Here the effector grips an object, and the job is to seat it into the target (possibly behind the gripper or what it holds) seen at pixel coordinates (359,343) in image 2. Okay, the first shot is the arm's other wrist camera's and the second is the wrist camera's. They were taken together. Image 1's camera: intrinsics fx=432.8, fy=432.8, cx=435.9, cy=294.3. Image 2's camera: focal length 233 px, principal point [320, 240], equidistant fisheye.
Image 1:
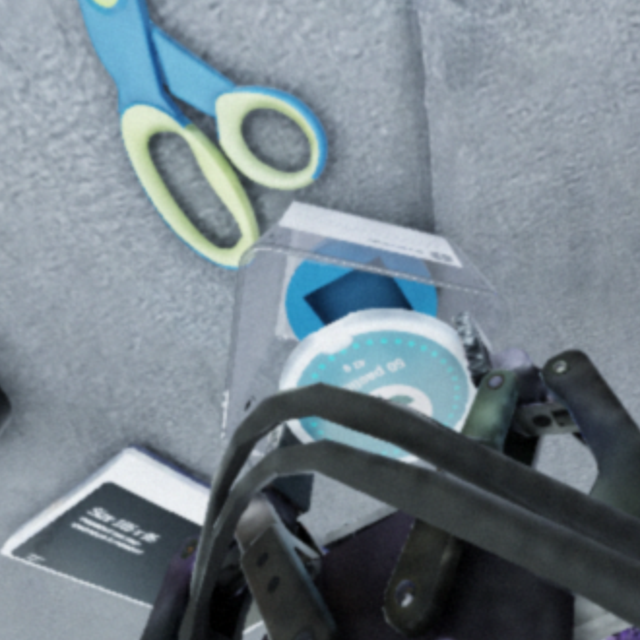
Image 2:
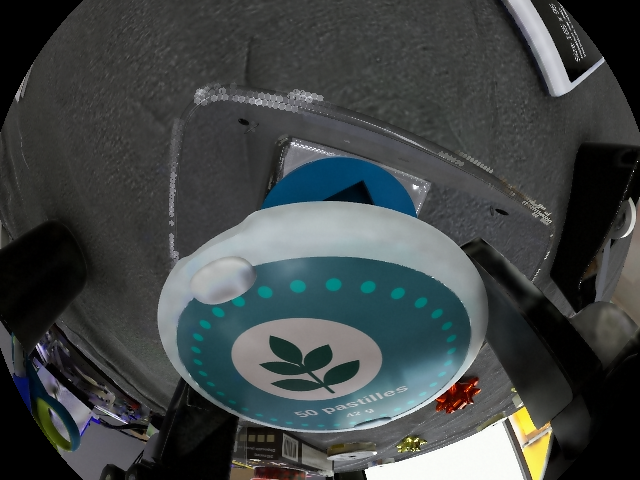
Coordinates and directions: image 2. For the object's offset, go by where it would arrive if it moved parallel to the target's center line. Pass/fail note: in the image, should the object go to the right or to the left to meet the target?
To the right
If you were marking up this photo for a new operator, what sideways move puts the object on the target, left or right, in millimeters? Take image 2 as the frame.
Right, 9.2 mm
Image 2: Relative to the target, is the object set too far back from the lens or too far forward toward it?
Too far forward toward the lens, 2.5 mm.
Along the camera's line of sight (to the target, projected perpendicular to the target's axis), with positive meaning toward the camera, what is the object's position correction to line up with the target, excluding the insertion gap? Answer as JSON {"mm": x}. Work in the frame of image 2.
{"mm": -2.5}
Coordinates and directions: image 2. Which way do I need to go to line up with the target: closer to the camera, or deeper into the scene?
Deeper into the scene.
